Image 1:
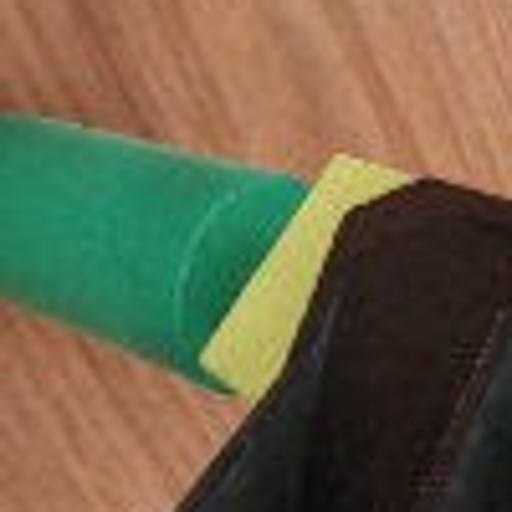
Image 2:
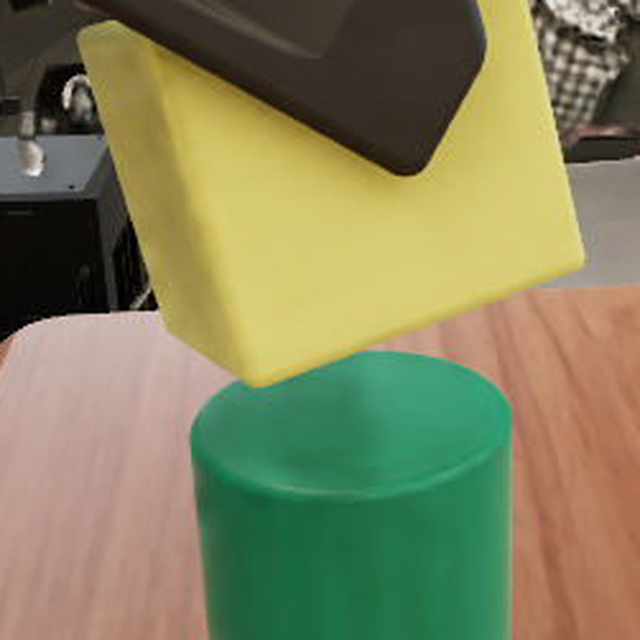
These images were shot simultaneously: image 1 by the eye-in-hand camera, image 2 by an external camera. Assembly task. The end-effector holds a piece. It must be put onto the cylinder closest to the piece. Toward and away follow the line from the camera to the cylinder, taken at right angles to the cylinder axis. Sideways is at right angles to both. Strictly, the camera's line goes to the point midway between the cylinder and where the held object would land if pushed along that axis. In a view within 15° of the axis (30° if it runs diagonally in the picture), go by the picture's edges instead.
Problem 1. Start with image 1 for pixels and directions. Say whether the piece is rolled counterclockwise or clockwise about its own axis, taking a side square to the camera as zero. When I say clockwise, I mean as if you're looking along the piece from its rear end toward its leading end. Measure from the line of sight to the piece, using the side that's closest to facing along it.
Clockwise
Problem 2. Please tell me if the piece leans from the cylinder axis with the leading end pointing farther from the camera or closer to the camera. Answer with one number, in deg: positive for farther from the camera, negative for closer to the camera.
15
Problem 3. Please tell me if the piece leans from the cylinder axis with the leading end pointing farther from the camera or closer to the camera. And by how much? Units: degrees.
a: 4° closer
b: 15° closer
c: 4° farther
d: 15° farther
d
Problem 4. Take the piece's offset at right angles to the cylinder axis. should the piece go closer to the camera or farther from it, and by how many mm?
closer to the camera, 2.8 mm
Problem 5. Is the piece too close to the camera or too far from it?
Too far
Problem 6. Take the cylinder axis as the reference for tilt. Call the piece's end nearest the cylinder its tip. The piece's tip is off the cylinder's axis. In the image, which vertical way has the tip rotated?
Up
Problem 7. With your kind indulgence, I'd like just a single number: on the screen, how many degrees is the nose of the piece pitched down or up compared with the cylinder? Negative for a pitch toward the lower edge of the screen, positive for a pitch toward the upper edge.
+6°
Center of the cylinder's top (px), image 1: (268, 286)
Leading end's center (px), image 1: (345, 308)
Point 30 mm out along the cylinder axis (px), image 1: (446, 344)
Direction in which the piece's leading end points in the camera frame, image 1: [-0.55, -0.10, 0.83]
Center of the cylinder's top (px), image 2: (353, 412)
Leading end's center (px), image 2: (369, 305)
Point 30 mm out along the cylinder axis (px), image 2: (338, 93)
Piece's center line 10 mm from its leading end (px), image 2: (338, 196)
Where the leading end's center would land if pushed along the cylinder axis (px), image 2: (374, 421)
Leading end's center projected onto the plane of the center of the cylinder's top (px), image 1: (282, 288)
